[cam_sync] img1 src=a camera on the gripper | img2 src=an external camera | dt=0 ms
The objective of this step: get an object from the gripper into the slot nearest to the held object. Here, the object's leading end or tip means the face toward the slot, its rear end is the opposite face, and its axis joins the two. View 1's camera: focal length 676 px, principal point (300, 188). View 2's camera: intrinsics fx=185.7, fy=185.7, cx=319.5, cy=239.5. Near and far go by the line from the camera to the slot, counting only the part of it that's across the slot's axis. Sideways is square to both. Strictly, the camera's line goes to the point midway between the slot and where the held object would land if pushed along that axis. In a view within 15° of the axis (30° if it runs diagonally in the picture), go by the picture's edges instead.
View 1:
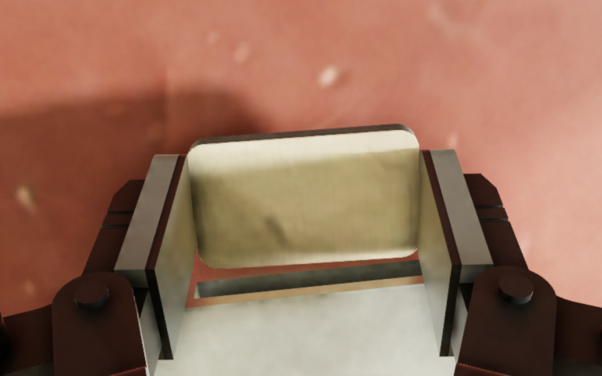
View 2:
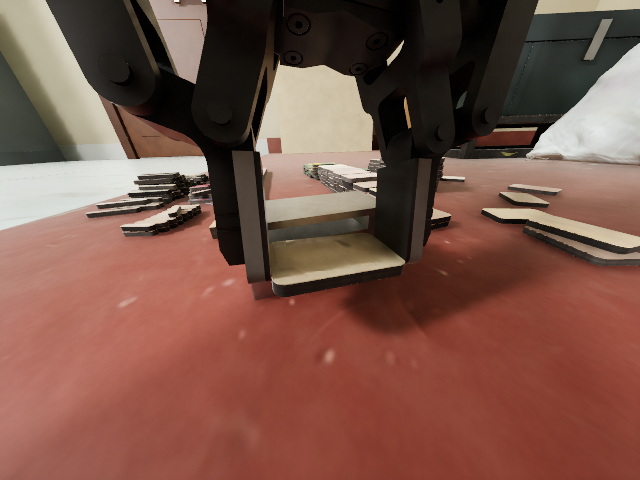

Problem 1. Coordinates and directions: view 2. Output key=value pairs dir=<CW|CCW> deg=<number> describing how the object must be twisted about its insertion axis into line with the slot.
dir=CCW deg=4

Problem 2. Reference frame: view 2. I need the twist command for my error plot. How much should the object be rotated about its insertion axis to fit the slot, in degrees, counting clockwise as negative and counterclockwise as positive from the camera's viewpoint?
4°

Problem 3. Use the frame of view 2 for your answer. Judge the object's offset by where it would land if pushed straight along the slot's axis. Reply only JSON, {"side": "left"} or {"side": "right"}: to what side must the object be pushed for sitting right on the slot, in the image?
{"side": "right"}

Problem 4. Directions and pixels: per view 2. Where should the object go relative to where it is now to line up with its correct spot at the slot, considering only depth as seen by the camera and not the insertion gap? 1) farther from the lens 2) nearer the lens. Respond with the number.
2

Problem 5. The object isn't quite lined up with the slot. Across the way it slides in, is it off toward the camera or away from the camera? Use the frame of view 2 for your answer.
away

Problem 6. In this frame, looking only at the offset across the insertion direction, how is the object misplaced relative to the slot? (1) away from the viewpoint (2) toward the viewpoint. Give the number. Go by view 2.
1
